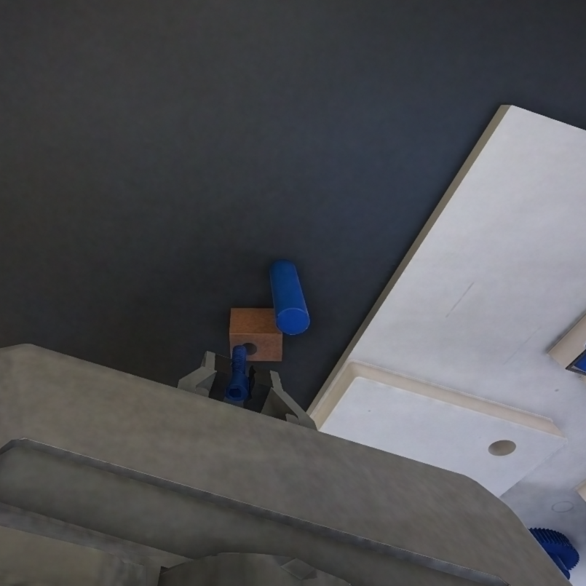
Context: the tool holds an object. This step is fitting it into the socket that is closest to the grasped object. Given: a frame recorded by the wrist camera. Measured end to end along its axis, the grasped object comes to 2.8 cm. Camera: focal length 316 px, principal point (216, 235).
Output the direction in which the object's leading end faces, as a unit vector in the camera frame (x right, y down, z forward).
[0.11, -0.46, 0.88]
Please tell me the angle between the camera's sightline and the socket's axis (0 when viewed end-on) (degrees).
43.4 degrees
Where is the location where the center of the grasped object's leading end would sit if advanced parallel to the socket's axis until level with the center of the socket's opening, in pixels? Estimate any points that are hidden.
(239, 341)
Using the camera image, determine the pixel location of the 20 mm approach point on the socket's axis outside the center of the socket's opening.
(248, 375)
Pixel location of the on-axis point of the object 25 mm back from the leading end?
(237, 387)
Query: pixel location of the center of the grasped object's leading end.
(239, 350)
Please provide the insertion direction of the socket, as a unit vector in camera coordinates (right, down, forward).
[0.09, -0.40, 0.91]
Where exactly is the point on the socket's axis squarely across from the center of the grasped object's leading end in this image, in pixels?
(248, 357)
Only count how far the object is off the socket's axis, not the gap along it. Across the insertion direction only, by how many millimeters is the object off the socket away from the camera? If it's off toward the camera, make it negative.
-5.4 mm
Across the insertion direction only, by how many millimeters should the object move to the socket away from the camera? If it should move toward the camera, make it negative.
+5.4 mm
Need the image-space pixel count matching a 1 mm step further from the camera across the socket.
1.3
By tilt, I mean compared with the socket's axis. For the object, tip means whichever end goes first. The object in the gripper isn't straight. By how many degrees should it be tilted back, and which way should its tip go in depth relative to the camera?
3.8°, tip away from the camera
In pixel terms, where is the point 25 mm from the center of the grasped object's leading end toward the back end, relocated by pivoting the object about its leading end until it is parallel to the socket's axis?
(238, 385)
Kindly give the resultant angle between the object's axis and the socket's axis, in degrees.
4.2 degrees
